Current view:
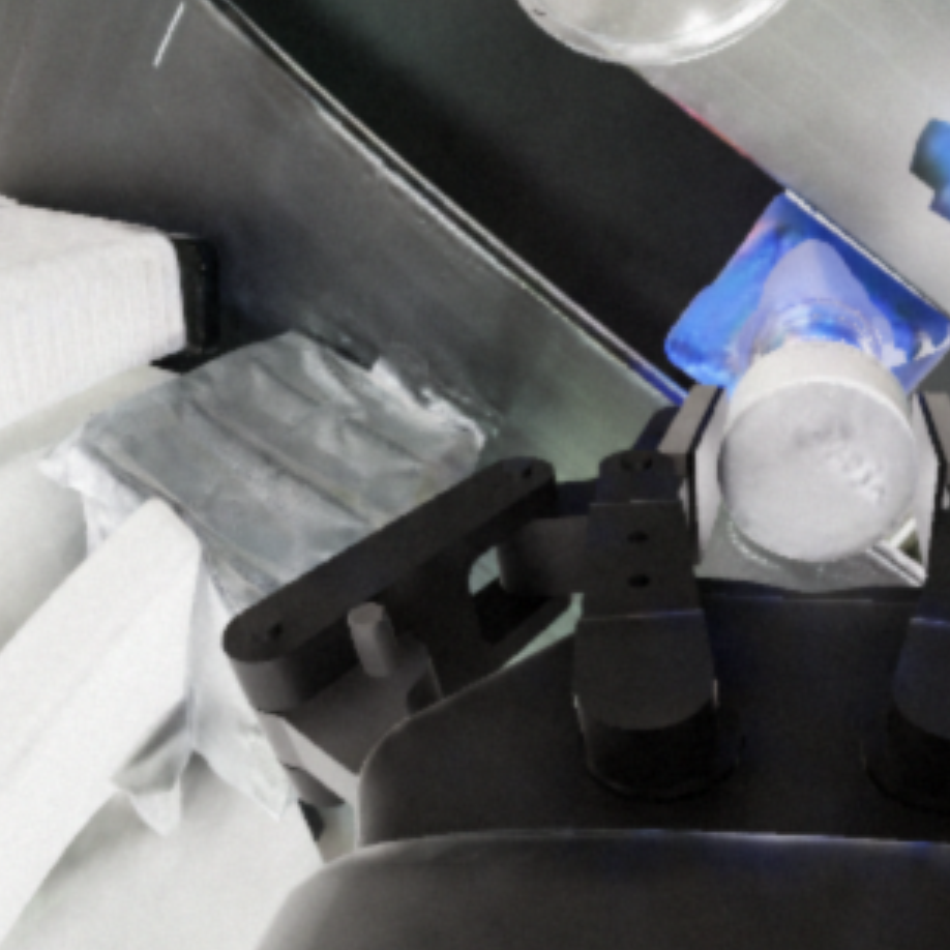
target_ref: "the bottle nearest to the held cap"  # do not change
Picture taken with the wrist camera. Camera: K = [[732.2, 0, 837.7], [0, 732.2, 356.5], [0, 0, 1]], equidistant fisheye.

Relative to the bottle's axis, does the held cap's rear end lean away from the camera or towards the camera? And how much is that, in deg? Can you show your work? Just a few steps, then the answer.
If it were straight, the held cap would be seen about 22° from end-on
It's seen about 23° from end-on
Its rear end leans 23 - 22 = 1° away from the camera, so its leading end points towards the camera
Answer: Away, 1 deg
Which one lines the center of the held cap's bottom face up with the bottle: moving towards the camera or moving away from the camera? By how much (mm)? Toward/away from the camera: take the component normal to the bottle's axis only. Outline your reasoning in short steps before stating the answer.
Leading end at (818, 429), bottle at (820, 395)
Gap along the axis ≈ 31.0 mm
Pushed straight on, it lands at (819, 383)
Its miss has a component of 11.4 px towards the camera
Scale that way ≈ 3.64 px/mm
Offset = 11.4 / 3.64 = 3.1 mm
Answer: Away, 3.1 mm
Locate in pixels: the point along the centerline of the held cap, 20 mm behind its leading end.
(818, 469)
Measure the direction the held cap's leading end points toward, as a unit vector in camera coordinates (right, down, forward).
[-0.02, -0.30, 0.95]
